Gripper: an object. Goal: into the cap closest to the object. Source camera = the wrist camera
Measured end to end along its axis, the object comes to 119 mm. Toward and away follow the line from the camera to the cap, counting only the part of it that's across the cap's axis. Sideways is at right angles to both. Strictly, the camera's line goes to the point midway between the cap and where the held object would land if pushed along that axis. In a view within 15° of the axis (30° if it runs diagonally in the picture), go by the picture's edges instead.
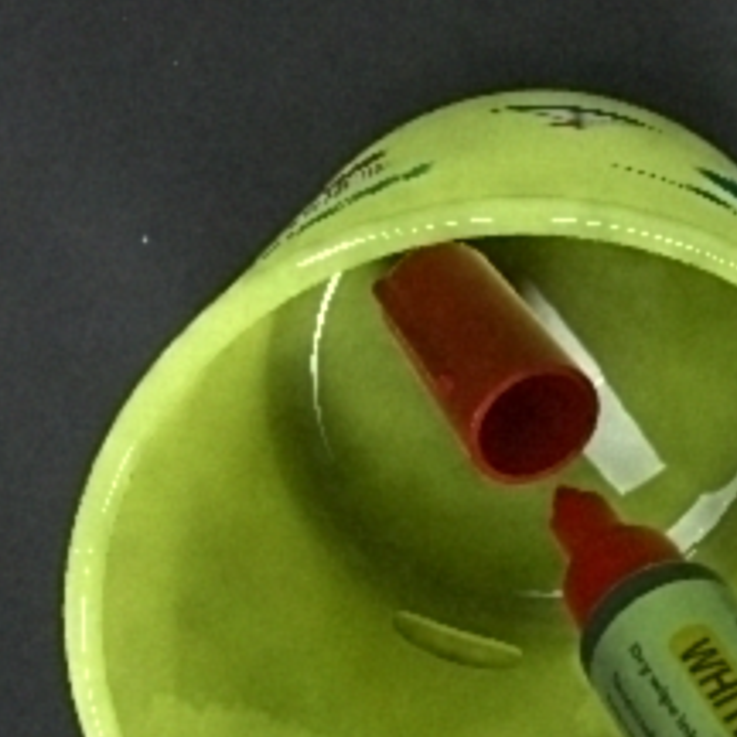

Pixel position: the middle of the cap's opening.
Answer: [535, 426]
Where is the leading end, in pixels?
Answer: [559, 489]
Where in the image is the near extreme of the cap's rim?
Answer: [508, 388]
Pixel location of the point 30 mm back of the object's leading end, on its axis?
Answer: [667, 645]
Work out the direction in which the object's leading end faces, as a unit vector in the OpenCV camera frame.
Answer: [-0.40, -0.53, 0.75]
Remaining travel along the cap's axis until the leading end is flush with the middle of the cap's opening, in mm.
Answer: 11 mm
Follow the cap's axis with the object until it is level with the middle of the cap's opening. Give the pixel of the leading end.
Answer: [522, 439]
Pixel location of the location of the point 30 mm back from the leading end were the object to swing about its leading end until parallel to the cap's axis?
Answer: [679, 653]
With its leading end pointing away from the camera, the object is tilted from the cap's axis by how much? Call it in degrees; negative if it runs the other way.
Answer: 4
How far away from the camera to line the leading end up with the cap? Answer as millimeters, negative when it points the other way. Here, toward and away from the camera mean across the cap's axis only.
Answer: -1
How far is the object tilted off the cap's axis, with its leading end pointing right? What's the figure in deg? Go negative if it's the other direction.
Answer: 1
